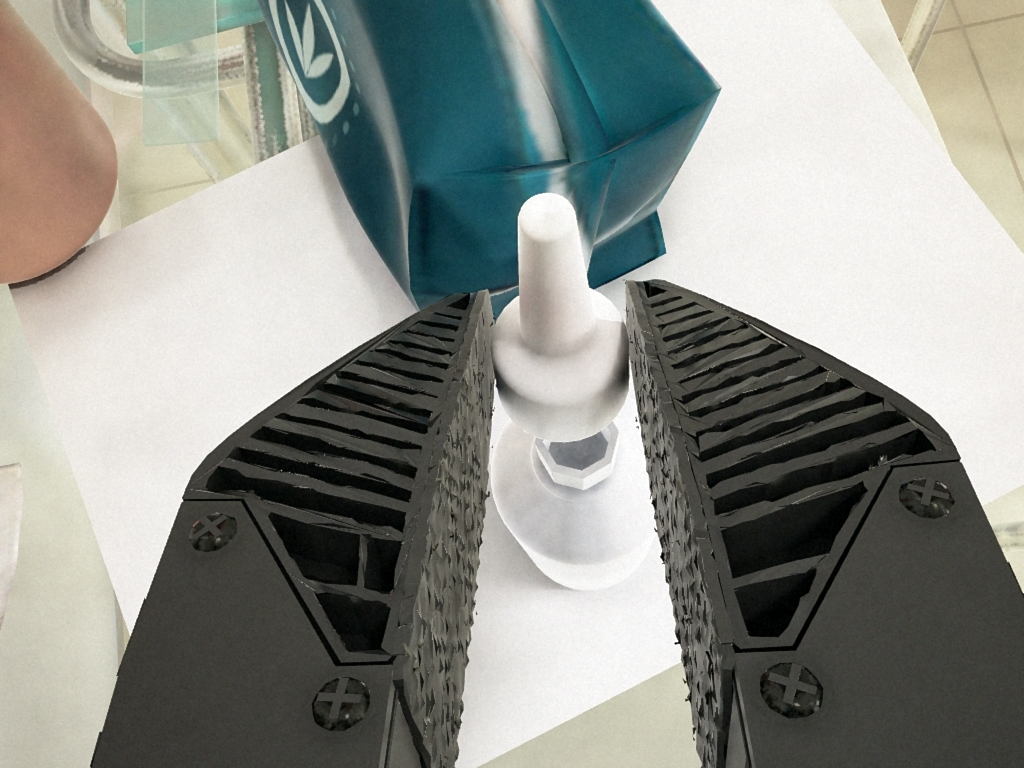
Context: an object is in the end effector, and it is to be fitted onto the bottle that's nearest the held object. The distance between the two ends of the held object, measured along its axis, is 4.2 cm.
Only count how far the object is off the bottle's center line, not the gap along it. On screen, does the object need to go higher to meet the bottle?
No
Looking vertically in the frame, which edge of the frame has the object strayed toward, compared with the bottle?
The top edge
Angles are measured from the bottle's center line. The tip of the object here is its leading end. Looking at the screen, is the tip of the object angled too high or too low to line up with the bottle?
Too low
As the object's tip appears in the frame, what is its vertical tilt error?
Tip tilted down
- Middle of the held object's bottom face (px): [563, 384]
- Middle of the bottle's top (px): [577, 437]
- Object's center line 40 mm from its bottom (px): [547, 224]
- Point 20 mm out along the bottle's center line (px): [573, 408]
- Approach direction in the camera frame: [0.10, 0.28, 0.95]
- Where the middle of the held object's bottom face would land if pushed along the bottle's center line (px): [569, 425]
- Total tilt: 9°
